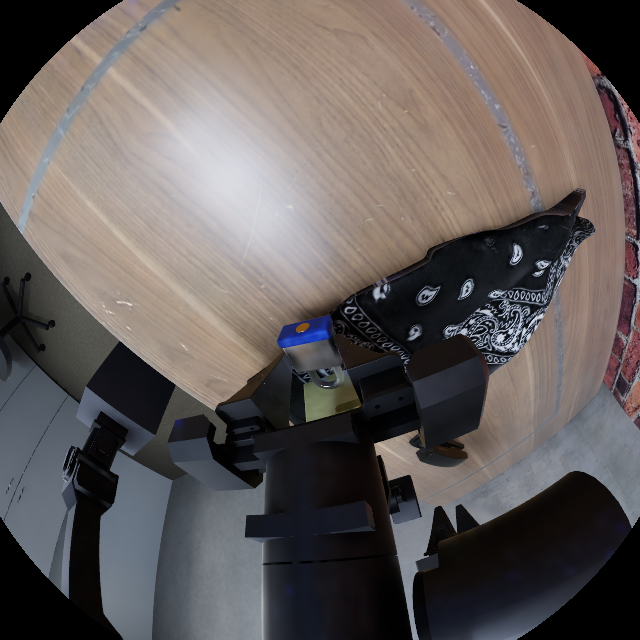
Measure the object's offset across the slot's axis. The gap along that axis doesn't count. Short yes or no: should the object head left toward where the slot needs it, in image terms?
No
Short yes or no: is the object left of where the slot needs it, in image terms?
Yes
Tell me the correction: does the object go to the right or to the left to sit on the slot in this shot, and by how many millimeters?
To the right, 7.7 millimeters
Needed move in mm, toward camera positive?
12.4 mm
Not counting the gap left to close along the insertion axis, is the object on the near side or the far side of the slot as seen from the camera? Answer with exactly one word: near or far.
far
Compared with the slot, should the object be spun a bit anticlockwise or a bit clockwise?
anticlockwise
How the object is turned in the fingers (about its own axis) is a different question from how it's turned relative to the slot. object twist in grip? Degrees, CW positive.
+12°
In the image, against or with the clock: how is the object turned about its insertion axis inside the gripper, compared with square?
with the clock
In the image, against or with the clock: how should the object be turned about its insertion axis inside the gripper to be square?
against the clock
